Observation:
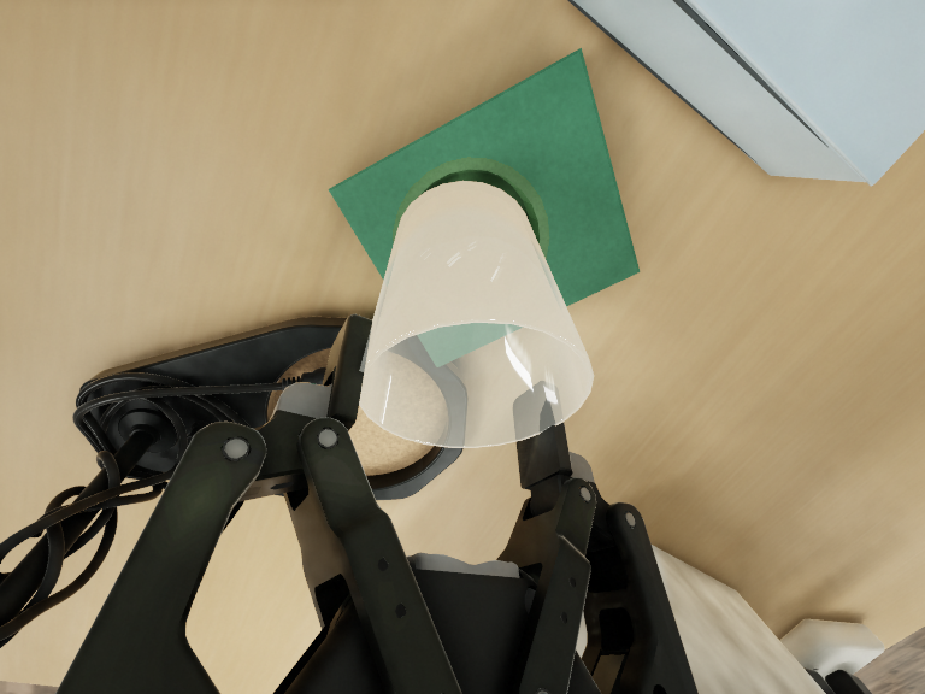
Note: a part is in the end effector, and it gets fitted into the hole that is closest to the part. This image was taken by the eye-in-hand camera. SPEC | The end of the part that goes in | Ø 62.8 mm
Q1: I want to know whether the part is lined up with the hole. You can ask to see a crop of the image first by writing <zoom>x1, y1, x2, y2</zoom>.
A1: <zoom>320, 30, 720, 430</zoom>
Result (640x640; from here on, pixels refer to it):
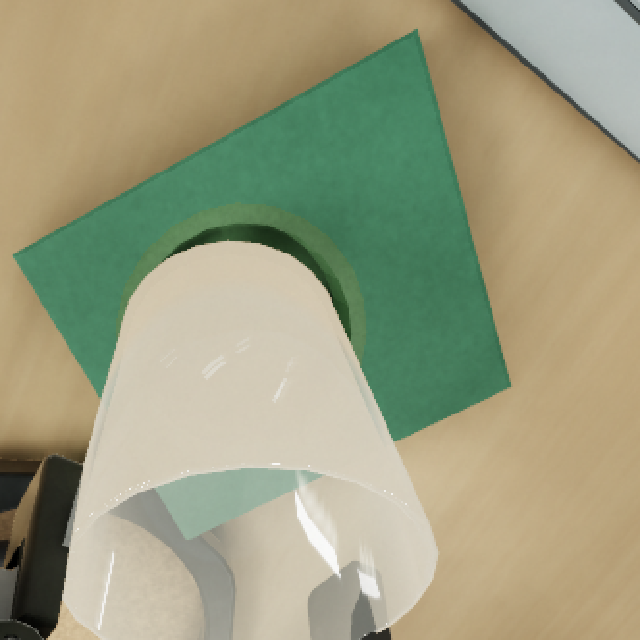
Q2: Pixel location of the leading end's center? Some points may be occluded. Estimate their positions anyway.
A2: (229, 344)
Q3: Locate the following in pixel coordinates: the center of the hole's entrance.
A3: (243, 343)
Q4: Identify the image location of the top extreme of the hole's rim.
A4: (244, 222)
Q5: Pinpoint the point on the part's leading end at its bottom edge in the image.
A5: (227, 423)
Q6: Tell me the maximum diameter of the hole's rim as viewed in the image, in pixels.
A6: 225 px
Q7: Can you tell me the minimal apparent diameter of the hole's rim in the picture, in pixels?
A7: 216 px
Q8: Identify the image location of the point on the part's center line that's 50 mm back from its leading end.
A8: (238, 476)
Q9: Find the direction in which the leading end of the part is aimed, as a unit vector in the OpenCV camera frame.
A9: [-0.04, -0.77, 0.63]
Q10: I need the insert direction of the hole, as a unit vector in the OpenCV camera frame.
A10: [-0.09, -0.45, 0.89]
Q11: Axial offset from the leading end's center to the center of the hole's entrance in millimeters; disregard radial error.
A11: Unclear when looking along the axis: about 5 to 25 mm. A look from the side would help.
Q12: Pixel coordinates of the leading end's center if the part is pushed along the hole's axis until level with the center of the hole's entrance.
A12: (225, 334)
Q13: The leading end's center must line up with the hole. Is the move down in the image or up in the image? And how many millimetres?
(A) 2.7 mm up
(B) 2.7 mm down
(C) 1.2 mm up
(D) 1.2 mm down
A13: B
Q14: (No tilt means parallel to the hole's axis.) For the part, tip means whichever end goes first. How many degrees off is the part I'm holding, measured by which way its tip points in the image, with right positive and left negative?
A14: 3°
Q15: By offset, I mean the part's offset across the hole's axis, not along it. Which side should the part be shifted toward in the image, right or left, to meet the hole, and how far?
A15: Right, 5.4 mm
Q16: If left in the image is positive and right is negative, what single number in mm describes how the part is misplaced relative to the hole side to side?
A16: +5.4 mm
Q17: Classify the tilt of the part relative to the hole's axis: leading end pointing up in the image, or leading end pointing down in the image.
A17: up
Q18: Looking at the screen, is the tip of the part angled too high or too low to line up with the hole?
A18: Too high
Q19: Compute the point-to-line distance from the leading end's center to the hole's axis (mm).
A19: 6.1 mm
